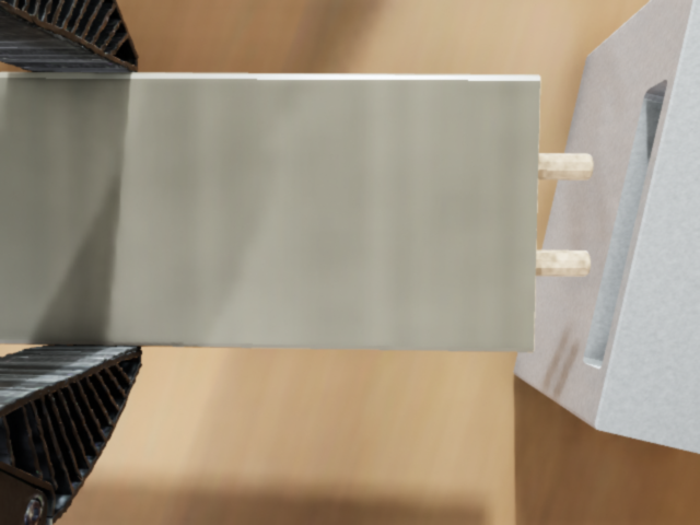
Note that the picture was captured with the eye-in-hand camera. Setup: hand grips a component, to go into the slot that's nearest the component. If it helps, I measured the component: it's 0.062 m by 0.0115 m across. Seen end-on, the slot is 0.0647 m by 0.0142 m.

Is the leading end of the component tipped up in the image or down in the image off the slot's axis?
Up
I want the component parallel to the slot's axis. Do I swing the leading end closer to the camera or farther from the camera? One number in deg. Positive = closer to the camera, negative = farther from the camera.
0
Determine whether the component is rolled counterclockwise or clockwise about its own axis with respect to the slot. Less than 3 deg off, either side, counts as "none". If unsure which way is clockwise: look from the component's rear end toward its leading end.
Clockwise
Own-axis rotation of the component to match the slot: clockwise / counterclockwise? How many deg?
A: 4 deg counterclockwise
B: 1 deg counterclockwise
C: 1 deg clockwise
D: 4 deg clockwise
A
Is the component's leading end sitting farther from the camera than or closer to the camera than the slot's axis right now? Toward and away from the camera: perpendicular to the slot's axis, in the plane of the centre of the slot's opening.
Farther
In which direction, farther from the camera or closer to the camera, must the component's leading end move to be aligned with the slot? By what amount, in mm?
Closer, 3 mm
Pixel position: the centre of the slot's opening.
[623, 225]
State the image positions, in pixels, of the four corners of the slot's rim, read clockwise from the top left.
[645, 91], [668, 77], [600, 369], [582, 362]
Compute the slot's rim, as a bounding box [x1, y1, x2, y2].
[582, 77, 668, 369]
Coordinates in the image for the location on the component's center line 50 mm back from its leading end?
[370, 213]
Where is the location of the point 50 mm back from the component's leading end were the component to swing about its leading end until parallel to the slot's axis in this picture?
[376, 165]
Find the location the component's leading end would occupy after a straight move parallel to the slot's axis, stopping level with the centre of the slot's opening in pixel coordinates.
[620, 222]
